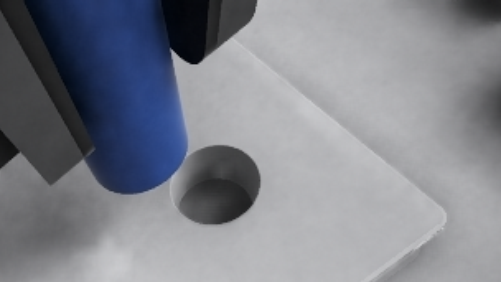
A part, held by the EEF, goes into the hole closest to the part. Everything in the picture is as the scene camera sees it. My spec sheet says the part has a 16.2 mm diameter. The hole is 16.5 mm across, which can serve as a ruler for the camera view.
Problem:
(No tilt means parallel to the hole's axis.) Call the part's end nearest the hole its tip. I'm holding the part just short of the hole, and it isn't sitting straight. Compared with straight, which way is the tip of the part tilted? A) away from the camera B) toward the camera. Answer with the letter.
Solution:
B
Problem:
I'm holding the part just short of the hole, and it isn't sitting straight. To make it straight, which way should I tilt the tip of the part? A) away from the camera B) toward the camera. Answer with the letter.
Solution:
A
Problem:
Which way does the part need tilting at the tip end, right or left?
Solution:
Left
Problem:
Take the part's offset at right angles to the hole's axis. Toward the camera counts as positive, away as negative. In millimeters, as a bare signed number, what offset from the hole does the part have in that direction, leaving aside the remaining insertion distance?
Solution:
0.7
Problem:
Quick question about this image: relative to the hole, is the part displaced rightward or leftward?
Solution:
It's displaced leftward.
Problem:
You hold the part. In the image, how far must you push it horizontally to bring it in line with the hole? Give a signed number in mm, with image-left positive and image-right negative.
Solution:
-11.9 mm
